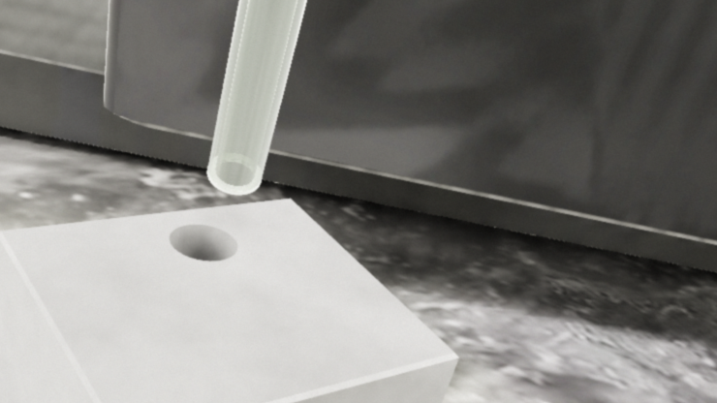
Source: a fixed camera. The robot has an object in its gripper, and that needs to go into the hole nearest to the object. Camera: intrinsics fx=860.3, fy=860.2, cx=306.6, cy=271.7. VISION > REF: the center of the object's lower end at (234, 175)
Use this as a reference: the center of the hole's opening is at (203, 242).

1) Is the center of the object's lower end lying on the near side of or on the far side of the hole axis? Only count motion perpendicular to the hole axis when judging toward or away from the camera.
far side
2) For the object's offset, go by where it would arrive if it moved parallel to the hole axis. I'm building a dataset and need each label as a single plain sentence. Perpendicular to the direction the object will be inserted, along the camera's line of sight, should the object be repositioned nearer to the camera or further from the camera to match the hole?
It should be repositioned nearer to the camera.
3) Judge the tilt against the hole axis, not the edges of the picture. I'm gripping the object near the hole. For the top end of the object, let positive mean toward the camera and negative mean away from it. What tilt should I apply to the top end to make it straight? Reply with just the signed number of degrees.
-17
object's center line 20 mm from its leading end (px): (253, 86)
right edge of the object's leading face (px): (261, 180)
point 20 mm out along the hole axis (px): (221, 139)
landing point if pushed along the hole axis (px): (224, 226)
